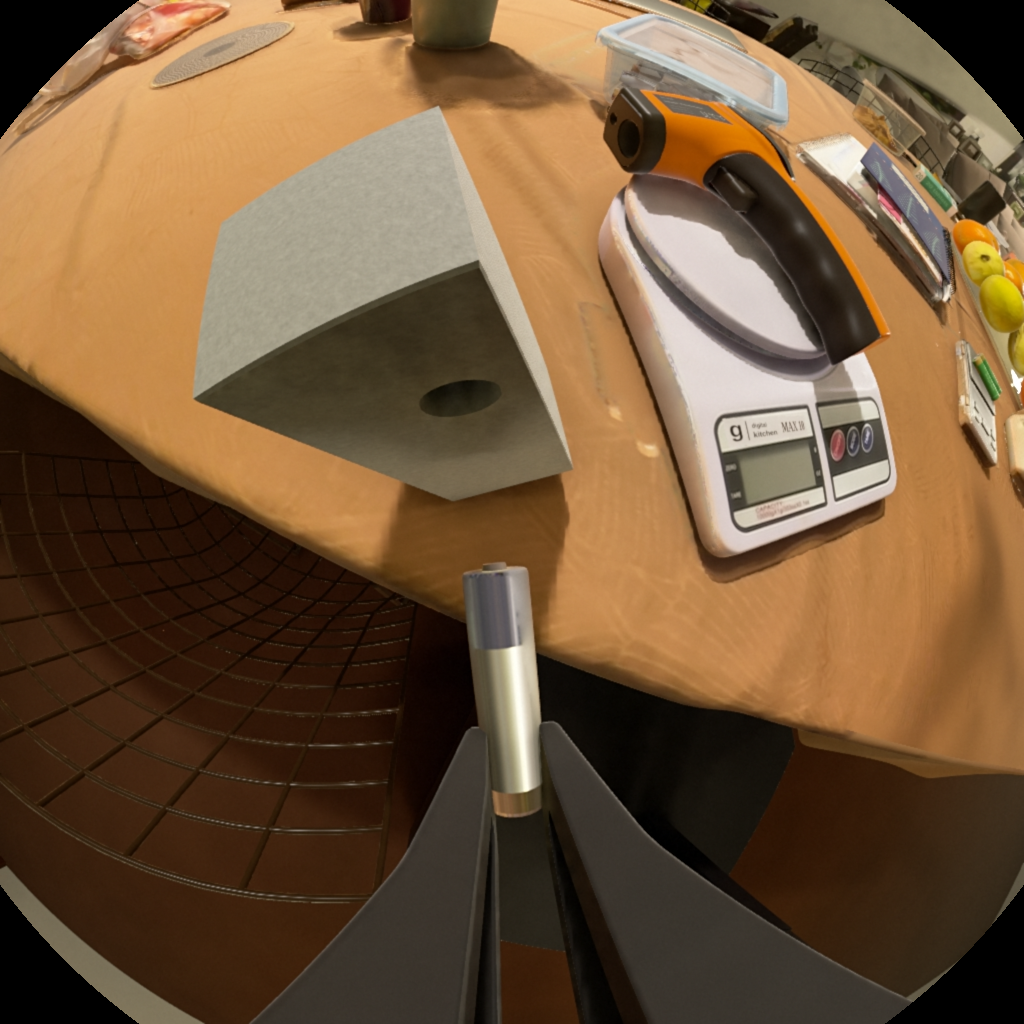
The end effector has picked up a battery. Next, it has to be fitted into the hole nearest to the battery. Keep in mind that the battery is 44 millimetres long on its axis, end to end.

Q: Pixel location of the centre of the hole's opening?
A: [460, 399]

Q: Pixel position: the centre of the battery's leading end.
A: [494, 563]

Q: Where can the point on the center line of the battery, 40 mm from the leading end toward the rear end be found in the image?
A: [516, 786]

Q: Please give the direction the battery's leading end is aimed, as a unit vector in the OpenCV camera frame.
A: [-0.09, -0.99, 0.06]

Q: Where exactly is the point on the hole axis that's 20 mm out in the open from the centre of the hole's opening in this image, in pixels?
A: [483, 513]

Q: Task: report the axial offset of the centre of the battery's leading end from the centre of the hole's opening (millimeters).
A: 28 mm

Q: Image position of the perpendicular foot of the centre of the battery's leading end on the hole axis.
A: [493, 563]

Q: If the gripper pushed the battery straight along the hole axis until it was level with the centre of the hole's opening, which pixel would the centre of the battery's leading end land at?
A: [460, 400]

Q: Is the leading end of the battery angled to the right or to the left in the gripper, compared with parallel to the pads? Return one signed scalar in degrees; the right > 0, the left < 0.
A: -1

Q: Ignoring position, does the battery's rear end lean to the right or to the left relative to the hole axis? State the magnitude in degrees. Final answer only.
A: left, 7°

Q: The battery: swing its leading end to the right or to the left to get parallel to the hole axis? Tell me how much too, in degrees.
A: left, 7°

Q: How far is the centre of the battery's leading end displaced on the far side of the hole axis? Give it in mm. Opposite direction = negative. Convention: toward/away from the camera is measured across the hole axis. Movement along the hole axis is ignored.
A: 0

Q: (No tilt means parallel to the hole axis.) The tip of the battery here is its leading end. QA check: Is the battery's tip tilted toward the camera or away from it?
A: The tip is tilted 6° toward the camera.

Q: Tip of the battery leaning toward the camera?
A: Yes

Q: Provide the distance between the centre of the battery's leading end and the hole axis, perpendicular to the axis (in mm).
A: 0 mm
